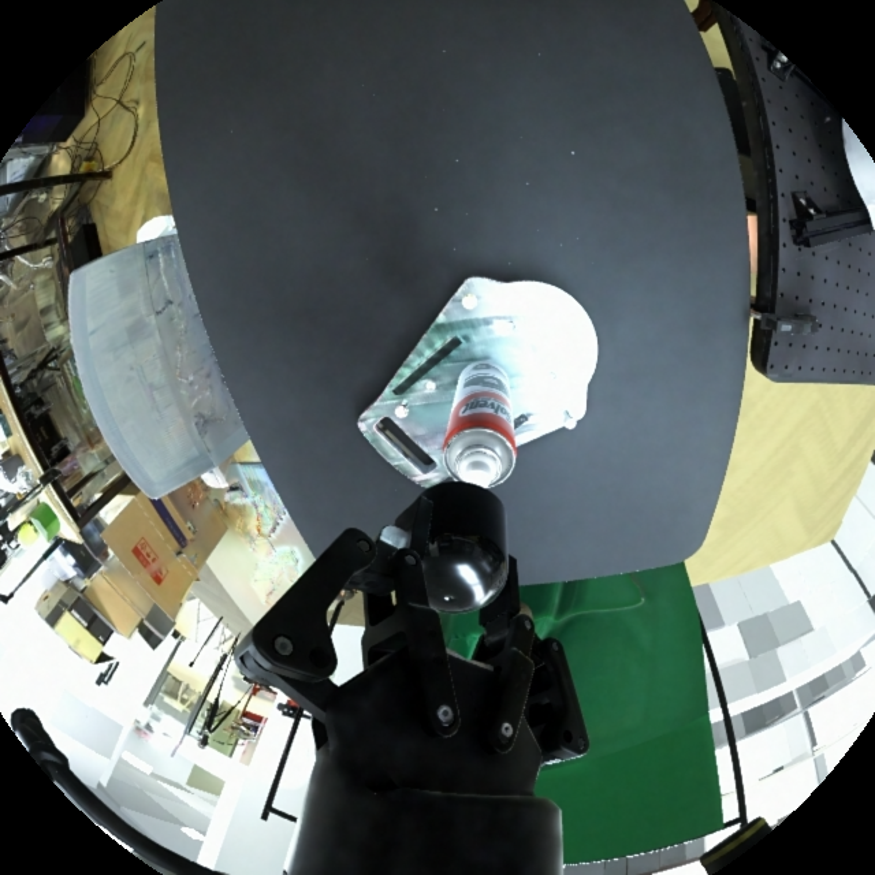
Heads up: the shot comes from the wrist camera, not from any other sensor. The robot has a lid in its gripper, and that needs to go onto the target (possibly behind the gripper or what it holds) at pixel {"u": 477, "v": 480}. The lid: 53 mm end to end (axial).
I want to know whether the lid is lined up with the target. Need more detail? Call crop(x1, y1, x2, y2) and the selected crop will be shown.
crop(370, 420, 600, 650)
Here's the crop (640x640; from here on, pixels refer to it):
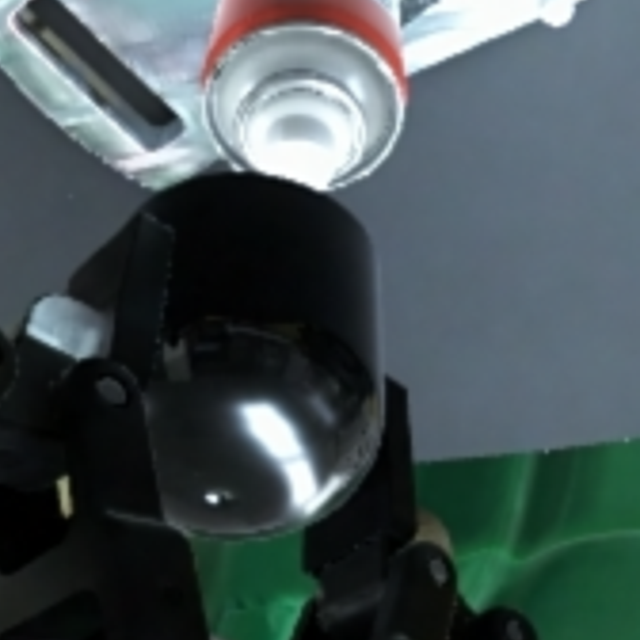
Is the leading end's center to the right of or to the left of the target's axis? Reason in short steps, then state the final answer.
Leading end at (245, 279), target at (297, 169)
Gap along the axis ≈ 40.5 mm
Pushed straight on, it lands at (261, 157)
Its miss has a component of 36.8 px left
Scale that way ≈ 4.37 px/mm
Offset = 36.8 / 4.37 = 8.4 mm
Answer: left
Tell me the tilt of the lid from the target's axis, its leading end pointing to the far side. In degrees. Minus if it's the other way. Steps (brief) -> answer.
Leading end at (245, 279)
50 mm back along its center line: (221, 484)
If it were straight, that would be at (215, 489)
The difference has a component of 5.1 px to the near side
At about 3.43 px/mm, that's 5.1 / 3.43 = 1.5 mm
Its tail end leans asin(1.5 / 50) = 2° that way, so its leading end points to the far side
Answer: 2
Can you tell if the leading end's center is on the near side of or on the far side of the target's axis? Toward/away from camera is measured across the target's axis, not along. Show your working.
Leading end at (245, 279), target at (297, 169)
Gap along the axis ≈ 40.5 mm
Pushed straight on, it lands at (261, 157)
Its miss has a component of 8.6 px to the near side
Scale that way ≈ 3.5 px/mm
Offset = 8.6 / 3.5 = 2.5 mm
Answer: near side
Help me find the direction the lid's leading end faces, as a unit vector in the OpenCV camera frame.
[0.12, -0.48, 0.87]
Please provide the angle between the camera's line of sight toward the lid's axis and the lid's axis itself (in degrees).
42 deg
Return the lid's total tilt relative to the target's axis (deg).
2 deg
